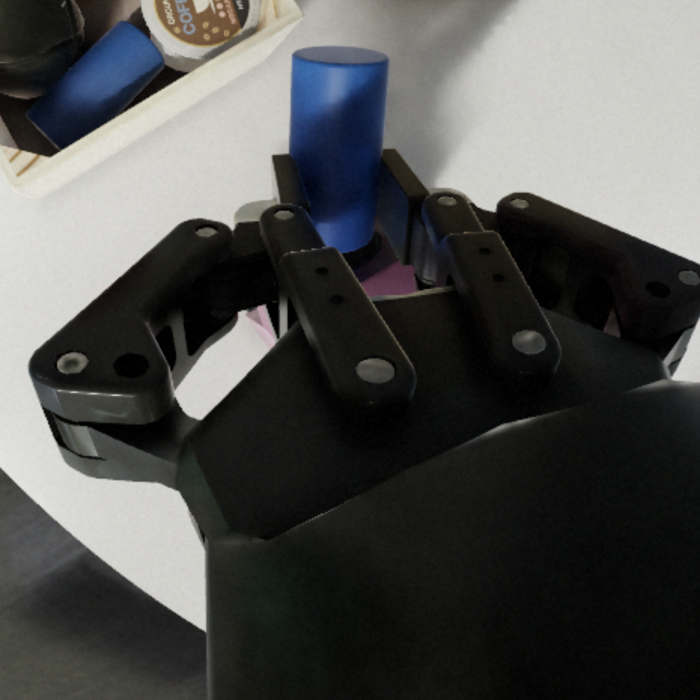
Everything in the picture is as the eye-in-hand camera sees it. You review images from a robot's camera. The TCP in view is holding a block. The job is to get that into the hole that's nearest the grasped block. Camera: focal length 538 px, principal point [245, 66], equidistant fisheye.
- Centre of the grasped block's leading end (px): [329, 231]
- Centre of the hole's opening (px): [334, 248]
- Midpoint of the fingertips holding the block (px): [332, 180]
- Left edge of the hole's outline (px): [291, 258]
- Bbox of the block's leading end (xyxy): [285, 211, 373, 254]
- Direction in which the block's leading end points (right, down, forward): [-0.01, 0.98, 0.22]
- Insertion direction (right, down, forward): [0.25, 0.95, 0.18]
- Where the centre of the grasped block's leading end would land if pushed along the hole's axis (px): [334, 251]

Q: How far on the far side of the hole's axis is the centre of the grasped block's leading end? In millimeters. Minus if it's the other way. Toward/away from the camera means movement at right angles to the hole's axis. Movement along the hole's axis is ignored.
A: -1.9

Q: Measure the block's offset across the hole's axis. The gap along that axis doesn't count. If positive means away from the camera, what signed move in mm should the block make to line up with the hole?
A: +1.9 mm

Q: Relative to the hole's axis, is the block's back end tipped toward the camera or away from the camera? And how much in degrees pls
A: 1° toward

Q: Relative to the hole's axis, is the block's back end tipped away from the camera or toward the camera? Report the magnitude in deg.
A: 1° toward

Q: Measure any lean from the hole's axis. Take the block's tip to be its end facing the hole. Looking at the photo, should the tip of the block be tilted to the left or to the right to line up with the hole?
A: To the right.

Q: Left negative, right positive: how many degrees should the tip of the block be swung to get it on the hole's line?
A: 15°
